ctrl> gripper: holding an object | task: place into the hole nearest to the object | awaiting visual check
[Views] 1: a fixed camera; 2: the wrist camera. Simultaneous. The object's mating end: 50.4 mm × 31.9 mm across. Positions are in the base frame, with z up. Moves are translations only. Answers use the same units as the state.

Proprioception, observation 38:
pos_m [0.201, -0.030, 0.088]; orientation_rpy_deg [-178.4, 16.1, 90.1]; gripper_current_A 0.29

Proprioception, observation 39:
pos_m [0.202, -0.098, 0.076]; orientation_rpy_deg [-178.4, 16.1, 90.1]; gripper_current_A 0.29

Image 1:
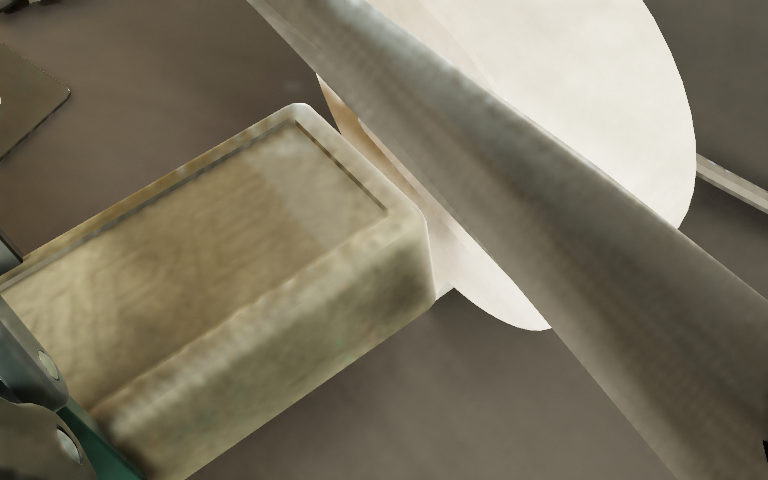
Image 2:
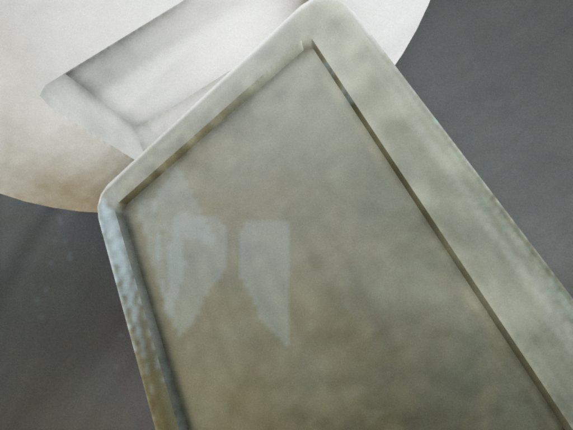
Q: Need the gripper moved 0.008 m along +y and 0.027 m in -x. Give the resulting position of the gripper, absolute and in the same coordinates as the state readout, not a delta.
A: [0.175, -0.090, 0.076]
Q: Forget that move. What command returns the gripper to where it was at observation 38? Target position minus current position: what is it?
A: [-0.001, 0.068, 0.012]
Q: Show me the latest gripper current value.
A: 0.29 A
